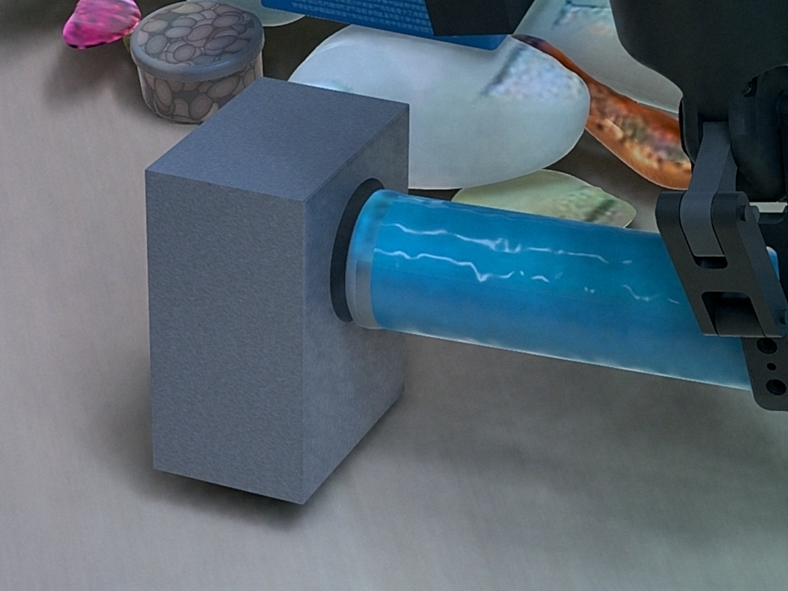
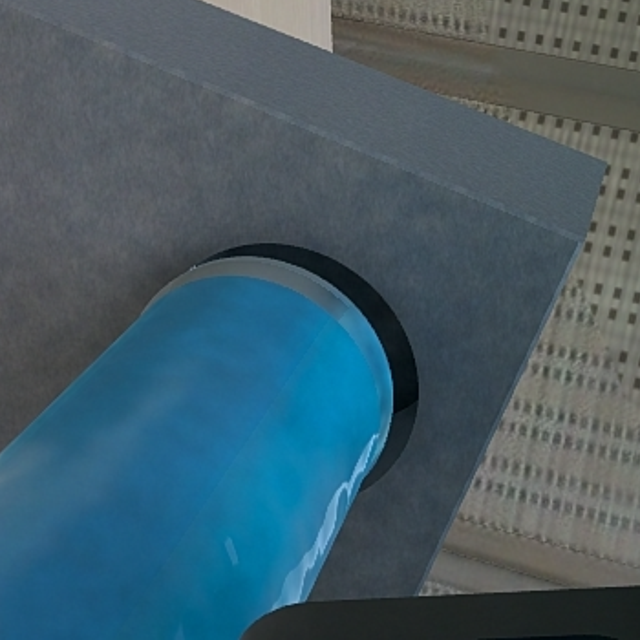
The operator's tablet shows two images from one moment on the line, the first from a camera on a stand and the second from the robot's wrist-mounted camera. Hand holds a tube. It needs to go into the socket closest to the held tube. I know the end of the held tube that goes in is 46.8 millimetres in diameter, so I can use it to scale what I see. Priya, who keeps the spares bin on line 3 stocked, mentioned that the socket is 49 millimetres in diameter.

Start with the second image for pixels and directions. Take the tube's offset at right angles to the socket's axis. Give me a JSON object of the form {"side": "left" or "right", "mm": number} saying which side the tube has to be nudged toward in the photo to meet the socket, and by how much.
{"side": "right", "mm": 2.1}

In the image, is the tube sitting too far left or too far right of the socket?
Left

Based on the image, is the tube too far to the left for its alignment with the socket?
Yes

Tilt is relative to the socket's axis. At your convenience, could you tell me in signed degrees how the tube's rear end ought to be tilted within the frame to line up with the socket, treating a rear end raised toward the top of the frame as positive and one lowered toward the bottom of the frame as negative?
+3.0°

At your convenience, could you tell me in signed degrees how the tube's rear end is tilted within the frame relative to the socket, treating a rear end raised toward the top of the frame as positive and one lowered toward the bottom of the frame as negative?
-3.0°
